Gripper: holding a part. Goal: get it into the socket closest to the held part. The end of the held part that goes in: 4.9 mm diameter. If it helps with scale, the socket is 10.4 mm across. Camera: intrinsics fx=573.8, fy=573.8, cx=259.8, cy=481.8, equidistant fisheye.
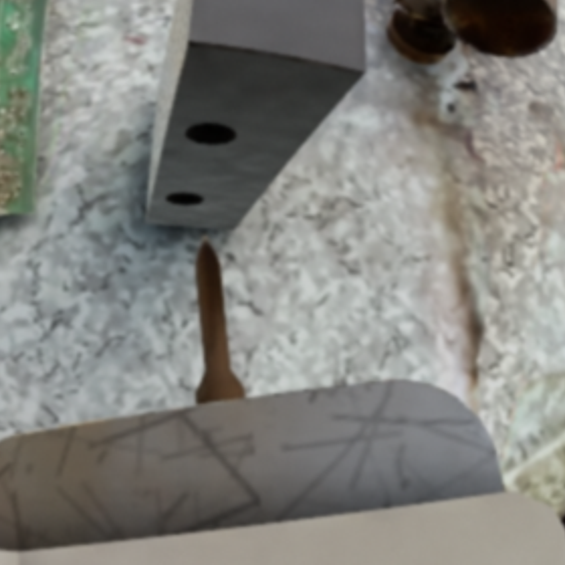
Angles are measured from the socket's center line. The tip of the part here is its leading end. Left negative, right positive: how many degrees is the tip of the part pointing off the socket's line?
-8°
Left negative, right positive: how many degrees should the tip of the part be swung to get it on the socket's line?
8°
